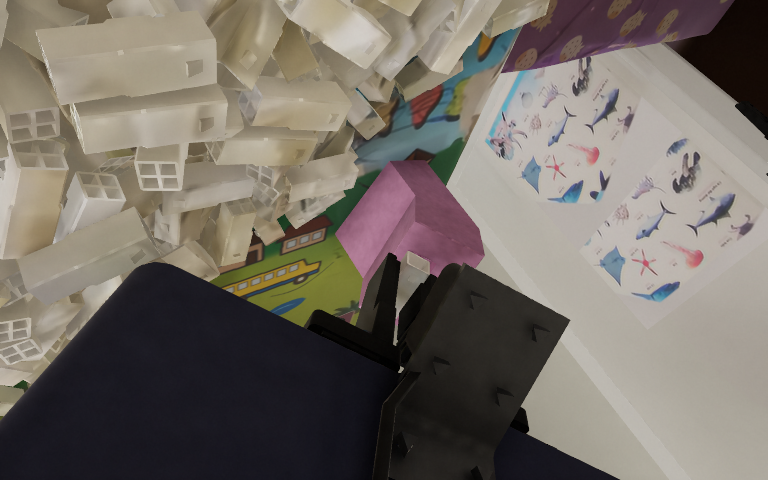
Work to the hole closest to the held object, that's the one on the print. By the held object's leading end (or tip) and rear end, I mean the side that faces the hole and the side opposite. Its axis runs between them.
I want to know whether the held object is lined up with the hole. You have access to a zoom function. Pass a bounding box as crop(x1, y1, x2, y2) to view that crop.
crop(300, 130, 510, 340)
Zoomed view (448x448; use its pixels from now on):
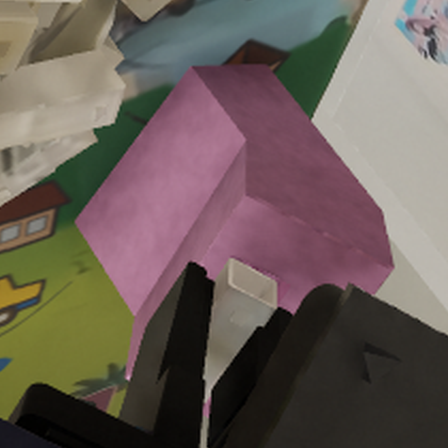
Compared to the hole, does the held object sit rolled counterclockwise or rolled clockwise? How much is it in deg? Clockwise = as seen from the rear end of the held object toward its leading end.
1 degree clockwise
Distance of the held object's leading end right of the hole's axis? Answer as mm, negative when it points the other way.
-1.6
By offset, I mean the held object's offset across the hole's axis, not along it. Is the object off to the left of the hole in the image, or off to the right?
It's off to the left.
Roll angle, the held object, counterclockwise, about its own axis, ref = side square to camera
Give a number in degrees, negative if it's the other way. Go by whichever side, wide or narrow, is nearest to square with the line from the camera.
-27
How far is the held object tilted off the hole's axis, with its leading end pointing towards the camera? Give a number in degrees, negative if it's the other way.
-1
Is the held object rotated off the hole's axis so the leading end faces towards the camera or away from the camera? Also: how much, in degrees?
1 degree away
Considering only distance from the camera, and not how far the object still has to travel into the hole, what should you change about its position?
Move it farther from the camera
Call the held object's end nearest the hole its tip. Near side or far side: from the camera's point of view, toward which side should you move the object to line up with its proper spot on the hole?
Far side
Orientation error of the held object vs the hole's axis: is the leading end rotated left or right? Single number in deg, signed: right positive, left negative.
+1
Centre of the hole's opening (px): (224, 325)
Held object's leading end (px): (216, 322)
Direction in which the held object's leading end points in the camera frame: [0.07, -0.47, 0.88]
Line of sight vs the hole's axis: 33 degrees
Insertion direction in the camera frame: [0.05, -0.48, 0.87]
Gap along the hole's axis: 20.7 mm
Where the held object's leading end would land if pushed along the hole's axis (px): (219, 264)
